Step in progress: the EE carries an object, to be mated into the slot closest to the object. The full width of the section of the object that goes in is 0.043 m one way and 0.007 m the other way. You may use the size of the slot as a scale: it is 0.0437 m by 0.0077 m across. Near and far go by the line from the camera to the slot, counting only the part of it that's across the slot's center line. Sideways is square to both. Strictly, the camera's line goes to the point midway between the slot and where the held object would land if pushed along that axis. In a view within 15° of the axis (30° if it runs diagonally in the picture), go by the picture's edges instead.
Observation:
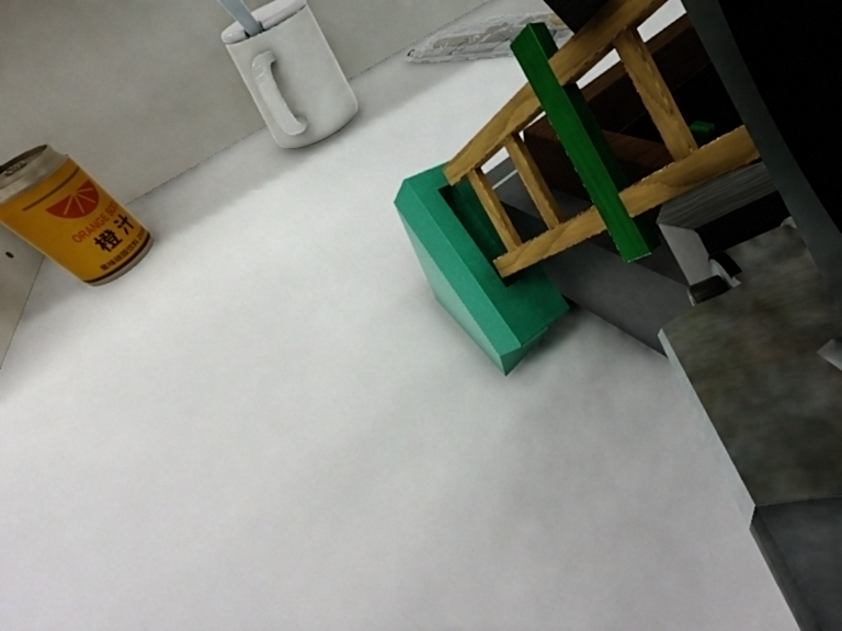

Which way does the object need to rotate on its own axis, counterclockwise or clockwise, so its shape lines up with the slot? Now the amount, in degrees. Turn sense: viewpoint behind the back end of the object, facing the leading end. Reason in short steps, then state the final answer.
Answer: Across its leading end, its midline runs from (448, 167) to (507, 274)
Matched to the slot, that would run from (448, 167) to (508, 274)
So it's rolled about 0°
Answer: 0 degrees
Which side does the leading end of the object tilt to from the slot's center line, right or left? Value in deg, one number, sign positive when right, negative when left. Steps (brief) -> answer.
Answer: Leading end at (478, 221)
50 mm back along its center line: (602, 133)
If it were straight, that would be at (572, 111)
The difference has a component of 37.3 px right
At about 4.16 px/mm, that's 37.3 / 4.16 = 9.0 mm
Its back end leans asin(9.0 / 50) = 10° that way, so its leading end points left
Answer: -10
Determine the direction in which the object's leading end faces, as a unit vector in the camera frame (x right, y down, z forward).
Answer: [-0.48, 0.23, 0.84]
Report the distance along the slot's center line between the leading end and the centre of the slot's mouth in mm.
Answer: 5.1 mm
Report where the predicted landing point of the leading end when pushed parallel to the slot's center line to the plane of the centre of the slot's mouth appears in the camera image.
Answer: (471, 228)
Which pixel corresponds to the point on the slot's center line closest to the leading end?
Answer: (485, 226)
